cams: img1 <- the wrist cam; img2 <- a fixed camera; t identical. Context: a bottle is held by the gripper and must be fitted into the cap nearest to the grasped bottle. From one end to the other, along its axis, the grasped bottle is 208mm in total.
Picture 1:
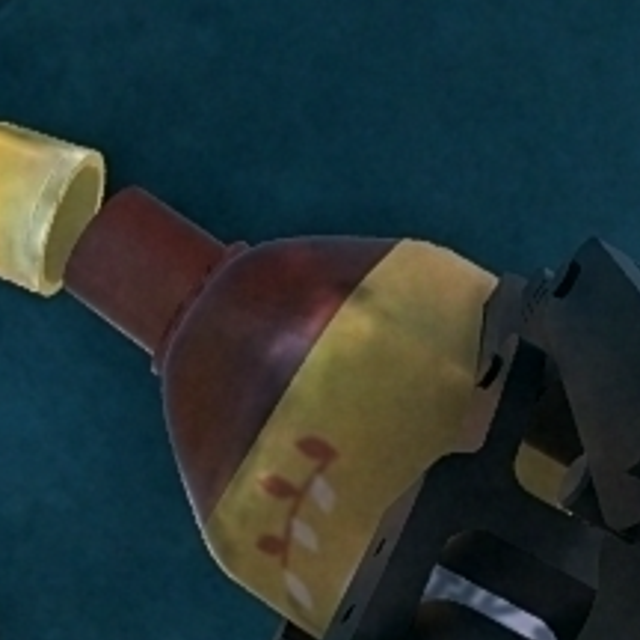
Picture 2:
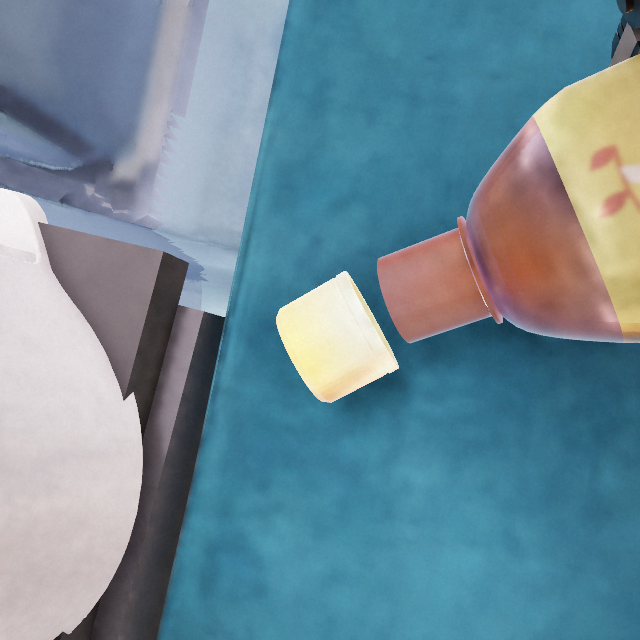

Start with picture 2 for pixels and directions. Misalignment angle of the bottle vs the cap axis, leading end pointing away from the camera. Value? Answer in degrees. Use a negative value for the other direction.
12
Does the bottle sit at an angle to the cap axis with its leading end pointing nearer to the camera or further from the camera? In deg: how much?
further, 12°
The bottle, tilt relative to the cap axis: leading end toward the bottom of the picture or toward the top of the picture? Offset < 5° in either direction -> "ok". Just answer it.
up
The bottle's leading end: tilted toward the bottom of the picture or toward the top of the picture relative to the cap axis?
up
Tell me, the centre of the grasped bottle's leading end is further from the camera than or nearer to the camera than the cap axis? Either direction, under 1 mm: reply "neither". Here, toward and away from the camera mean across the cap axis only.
nearer
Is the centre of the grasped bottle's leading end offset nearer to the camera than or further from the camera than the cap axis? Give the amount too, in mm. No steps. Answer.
nearer, 3.2 mm
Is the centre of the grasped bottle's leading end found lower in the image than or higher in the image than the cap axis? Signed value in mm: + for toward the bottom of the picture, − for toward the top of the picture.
-1.5
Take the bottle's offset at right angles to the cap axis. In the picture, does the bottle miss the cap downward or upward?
It misses upward in the picture.
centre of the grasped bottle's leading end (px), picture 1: (103, 239)
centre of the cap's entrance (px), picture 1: (72, 224)
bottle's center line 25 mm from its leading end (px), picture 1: (206, 309)
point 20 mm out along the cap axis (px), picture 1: (163, 257)
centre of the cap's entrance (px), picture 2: (372, 319)
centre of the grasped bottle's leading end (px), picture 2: (395, 300)
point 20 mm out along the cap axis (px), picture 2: (435, 284)
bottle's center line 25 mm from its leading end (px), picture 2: (482, 267)
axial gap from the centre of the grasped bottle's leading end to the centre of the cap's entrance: 8.1 mm
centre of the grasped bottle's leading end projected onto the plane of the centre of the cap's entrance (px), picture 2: (369, 314)
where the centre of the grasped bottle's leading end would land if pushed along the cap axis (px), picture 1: (67, 225)
